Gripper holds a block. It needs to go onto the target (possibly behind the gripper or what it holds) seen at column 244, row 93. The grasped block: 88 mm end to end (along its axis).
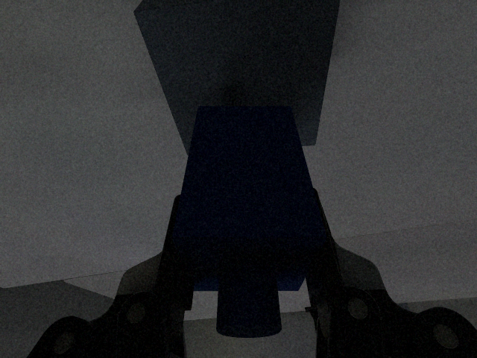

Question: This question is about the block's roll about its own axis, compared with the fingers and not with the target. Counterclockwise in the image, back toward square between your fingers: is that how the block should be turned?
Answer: Yes
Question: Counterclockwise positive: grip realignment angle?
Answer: +5.3°
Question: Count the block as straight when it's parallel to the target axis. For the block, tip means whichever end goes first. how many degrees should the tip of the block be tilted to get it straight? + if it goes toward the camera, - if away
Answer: +2.6°
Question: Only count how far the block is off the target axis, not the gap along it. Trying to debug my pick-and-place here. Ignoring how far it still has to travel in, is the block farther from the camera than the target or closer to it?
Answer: Farther
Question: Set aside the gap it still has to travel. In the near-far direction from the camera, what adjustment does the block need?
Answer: Move it nearer the camera.
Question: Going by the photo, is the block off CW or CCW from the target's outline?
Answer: It's off 6.5° CW.
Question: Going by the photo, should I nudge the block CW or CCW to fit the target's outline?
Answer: Nudge it 6.5° CCW.
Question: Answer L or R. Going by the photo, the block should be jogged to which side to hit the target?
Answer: R
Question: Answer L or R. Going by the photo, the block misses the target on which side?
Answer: L
